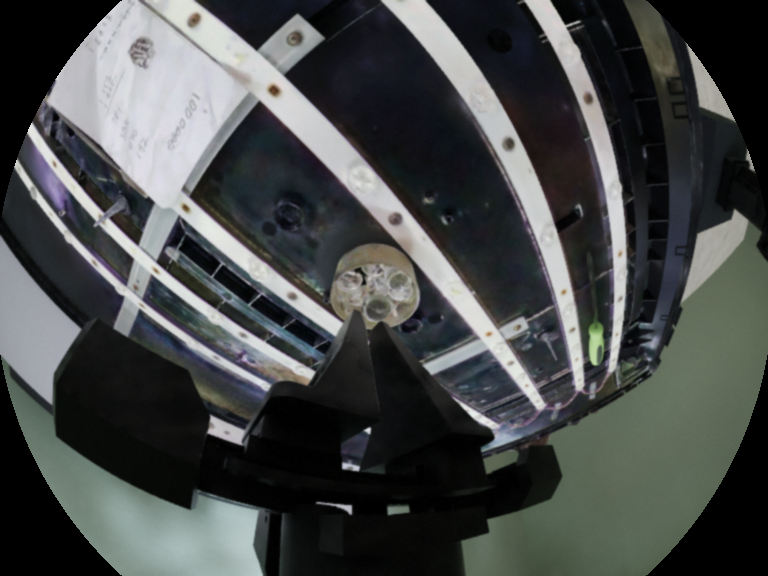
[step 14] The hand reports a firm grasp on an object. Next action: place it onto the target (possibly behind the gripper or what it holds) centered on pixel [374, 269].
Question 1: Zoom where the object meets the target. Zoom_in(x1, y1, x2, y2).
zoom_in(350, 240, 450, 340)
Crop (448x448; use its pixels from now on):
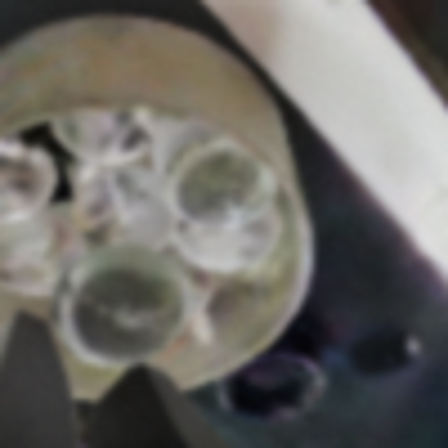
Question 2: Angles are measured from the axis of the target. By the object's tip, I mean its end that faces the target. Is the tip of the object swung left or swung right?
It's swung left.
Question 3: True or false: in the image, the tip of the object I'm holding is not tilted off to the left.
False
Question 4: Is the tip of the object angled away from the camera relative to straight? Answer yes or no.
yes
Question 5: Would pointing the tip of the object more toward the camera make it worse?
No
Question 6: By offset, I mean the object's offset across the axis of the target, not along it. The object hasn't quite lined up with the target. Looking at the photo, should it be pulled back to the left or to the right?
It should be pulled back to the left.
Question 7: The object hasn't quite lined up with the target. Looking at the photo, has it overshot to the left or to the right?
It has overshot to the right.
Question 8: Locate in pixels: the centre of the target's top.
(109, 129)
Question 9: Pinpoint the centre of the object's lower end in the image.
(119, 301)
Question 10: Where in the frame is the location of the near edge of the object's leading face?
(116, 241)
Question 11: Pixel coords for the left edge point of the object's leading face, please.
(48, 308)
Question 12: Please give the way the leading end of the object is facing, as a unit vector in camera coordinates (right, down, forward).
[-0.17, -0.48, 0.86]
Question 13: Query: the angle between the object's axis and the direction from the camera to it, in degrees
34
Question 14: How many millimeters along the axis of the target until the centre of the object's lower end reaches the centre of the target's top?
32.0 mm
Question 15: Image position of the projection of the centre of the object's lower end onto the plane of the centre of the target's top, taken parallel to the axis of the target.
(115, 130)
